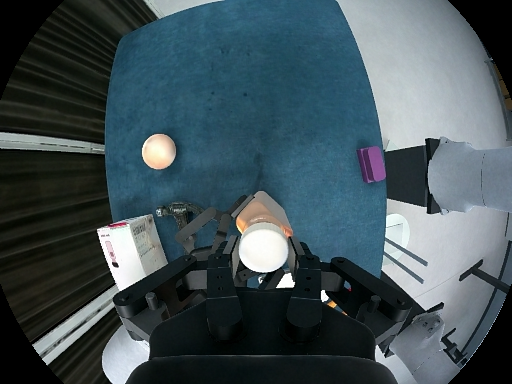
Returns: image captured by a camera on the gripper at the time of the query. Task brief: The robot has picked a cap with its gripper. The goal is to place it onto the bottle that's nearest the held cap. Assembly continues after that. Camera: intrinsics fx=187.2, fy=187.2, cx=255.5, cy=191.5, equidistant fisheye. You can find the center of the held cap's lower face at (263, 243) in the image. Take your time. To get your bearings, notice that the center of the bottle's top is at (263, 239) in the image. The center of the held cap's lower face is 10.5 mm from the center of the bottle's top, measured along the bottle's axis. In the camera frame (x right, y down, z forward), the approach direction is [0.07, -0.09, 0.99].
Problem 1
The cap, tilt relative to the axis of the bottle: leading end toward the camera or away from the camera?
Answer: Toward

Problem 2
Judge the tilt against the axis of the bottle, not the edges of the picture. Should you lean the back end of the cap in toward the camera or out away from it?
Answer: toward
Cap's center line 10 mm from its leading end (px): (263, 249)
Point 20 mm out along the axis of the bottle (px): (263, 247)
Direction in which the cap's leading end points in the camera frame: [0.04, -0.23, 0.97]
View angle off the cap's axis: 29 degrees
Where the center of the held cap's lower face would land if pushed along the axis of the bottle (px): (264, 239)
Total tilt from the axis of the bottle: 8 degrees
